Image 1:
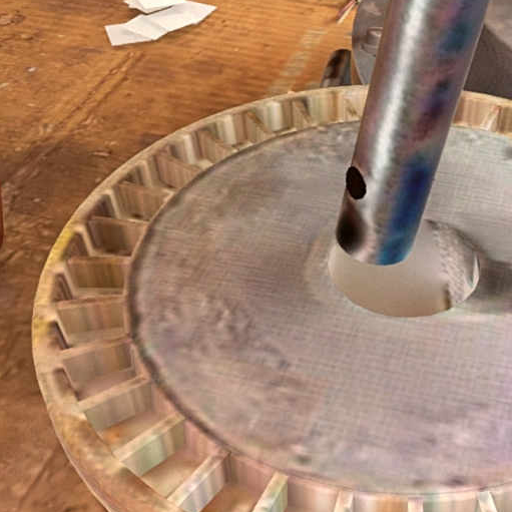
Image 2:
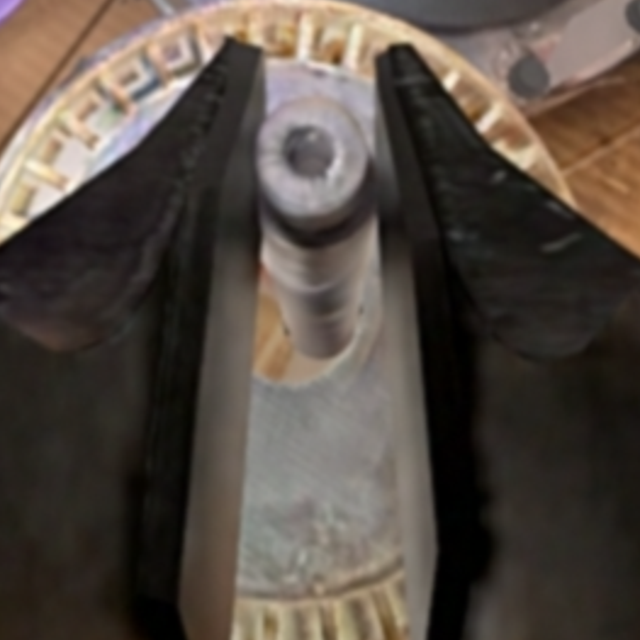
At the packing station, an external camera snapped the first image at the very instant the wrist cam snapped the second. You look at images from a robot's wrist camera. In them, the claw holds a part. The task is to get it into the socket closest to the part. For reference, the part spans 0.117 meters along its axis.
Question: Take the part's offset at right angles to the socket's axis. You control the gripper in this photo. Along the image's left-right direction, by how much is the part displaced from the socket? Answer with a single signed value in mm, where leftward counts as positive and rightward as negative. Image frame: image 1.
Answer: +5.7 mm
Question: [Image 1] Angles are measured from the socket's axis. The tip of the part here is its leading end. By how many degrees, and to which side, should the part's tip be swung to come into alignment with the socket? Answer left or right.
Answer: 11 degrees, right
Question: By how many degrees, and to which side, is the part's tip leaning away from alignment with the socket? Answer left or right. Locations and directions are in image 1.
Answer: 11 degrees, left
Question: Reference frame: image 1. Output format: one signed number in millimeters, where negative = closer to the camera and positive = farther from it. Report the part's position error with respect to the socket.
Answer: 1.2
